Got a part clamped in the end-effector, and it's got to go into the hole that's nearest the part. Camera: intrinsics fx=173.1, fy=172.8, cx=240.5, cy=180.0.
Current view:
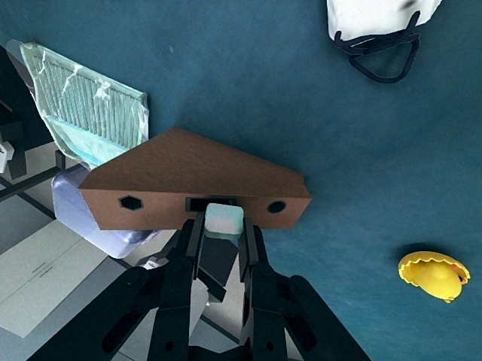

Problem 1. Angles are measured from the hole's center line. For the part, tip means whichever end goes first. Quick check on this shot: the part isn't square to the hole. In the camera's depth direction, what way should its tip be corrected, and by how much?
Away from the camera, 5°
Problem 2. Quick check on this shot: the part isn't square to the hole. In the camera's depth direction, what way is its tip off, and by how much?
Toward the camera, 5°
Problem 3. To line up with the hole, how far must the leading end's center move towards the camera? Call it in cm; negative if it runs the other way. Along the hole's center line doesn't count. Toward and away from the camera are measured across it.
+0.05
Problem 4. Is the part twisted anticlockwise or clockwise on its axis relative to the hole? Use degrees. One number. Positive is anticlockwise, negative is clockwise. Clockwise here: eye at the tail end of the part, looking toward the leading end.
-1
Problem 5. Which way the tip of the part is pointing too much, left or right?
It points too much to the right.
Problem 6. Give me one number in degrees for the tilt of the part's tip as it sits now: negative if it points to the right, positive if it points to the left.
-8°
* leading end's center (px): (224, 208)
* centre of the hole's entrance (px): (211, 205)
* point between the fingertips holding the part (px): (222, 230)
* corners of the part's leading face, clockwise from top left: (208, 202), (243, 207), (240, 214), (206, 209)
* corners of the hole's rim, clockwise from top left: (190, 198), (233, 200), (230, 211), (189, 210)
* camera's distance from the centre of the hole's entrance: 13.4 cm
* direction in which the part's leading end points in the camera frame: [0.01, -0.73, 0.68]
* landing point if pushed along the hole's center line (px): (224, 204)
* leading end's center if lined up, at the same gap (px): (211, 209)
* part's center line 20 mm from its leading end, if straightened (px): (227, 231)
